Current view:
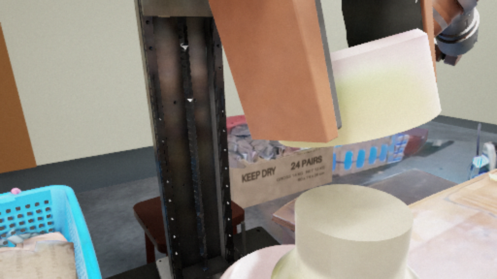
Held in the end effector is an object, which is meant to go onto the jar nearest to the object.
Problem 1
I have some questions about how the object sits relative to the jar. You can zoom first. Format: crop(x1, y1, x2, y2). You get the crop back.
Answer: crop(227, 0, 497, 270)
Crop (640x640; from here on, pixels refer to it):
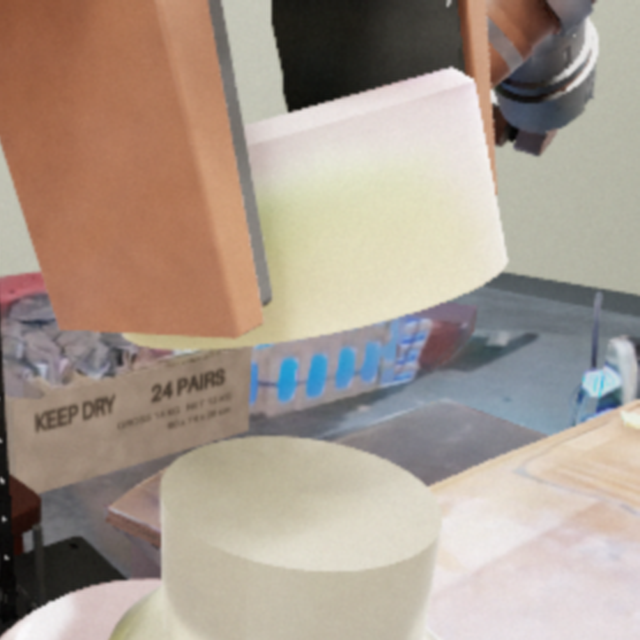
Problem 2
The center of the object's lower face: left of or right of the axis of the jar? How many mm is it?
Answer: Left, 1.7 mm
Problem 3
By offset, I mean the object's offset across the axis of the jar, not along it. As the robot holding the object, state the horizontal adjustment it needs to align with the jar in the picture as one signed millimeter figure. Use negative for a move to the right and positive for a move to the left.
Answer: -1.7 mm
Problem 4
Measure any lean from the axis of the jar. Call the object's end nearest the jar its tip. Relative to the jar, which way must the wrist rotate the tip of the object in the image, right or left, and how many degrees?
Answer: Left, 15 degrees
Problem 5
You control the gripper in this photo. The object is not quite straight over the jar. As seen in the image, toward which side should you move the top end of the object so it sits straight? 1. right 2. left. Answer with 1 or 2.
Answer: 1
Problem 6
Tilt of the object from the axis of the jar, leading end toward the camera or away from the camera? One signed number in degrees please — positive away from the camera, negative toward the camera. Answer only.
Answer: 0
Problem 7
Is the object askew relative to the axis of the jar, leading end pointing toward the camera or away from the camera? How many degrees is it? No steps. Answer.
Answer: 0°
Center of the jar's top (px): [294, 492]
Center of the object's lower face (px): [295, 290]
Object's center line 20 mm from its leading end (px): [264, 144]
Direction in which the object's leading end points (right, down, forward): [0.27, 0.94, 0.19]
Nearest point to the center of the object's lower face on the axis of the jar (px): [308, 294]
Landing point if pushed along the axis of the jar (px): [282, 485]
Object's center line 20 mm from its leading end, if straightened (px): [306, 138]
